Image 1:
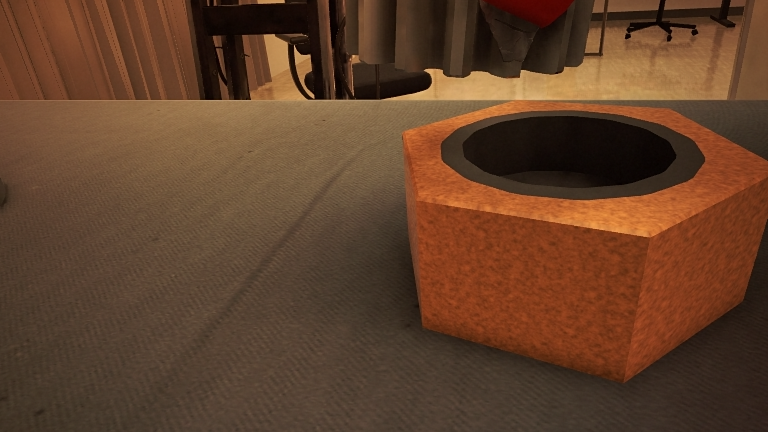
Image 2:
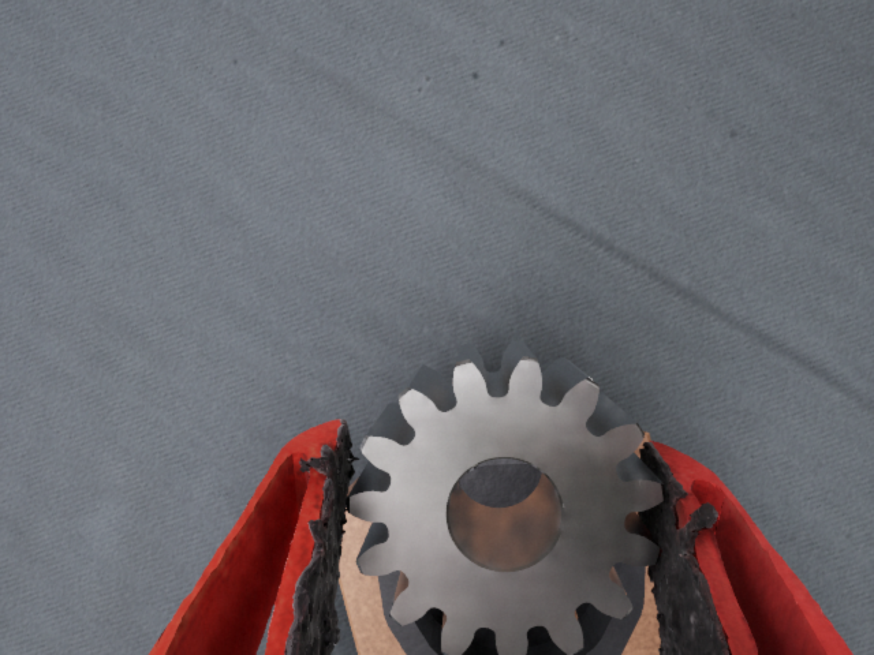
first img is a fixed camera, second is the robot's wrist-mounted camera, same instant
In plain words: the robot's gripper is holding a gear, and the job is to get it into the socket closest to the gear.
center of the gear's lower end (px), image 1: [461, 53]
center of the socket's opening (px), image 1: [562, 145]
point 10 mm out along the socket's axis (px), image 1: [566, 101]
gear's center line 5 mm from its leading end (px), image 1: [464, 24]
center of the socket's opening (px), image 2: [511, 572]
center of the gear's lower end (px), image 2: [498, 463]
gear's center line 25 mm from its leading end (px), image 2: [504, 513]
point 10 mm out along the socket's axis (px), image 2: [515, 590]
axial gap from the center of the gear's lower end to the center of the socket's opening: 24.0 mm
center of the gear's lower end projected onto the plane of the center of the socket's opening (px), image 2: [491, 444]
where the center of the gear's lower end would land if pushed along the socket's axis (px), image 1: [462, 173]
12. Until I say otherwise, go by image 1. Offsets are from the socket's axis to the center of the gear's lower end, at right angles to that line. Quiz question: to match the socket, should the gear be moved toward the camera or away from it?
Away from it
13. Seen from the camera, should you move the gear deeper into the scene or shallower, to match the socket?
Deeper
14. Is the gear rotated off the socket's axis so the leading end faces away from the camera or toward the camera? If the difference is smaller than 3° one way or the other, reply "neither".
neither
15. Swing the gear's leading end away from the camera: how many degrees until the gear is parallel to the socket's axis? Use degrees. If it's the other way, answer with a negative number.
1.5
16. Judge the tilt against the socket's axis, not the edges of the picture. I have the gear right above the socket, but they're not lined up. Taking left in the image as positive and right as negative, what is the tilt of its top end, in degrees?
-5.4°
